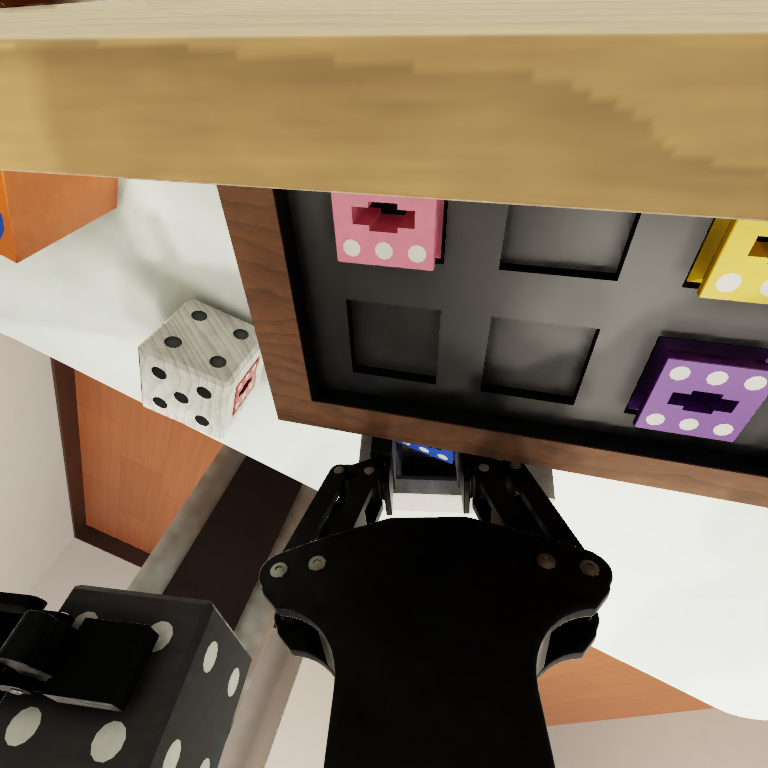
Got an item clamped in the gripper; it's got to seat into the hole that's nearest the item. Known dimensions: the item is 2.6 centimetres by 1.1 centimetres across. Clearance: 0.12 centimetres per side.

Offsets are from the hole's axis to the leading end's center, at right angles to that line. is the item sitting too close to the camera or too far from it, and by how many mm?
too far from the camera, 6.5 mm
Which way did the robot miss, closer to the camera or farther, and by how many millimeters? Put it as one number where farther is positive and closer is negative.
+6.5 mm
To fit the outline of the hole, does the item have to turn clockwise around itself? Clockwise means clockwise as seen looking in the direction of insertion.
No
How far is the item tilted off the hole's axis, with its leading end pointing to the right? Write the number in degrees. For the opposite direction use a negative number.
-4
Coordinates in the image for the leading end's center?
(428, 443)
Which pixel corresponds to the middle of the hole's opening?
(429, 460)
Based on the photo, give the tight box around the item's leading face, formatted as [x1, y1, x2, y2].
[396, 422, 461, 465]
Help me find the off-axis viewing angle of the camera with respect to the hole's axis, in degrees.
18
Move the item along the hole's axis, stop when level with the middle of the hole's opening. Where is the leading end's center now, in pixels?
(429, 446)
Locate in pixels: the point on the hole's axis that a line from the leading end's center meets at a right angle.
(428, 458)
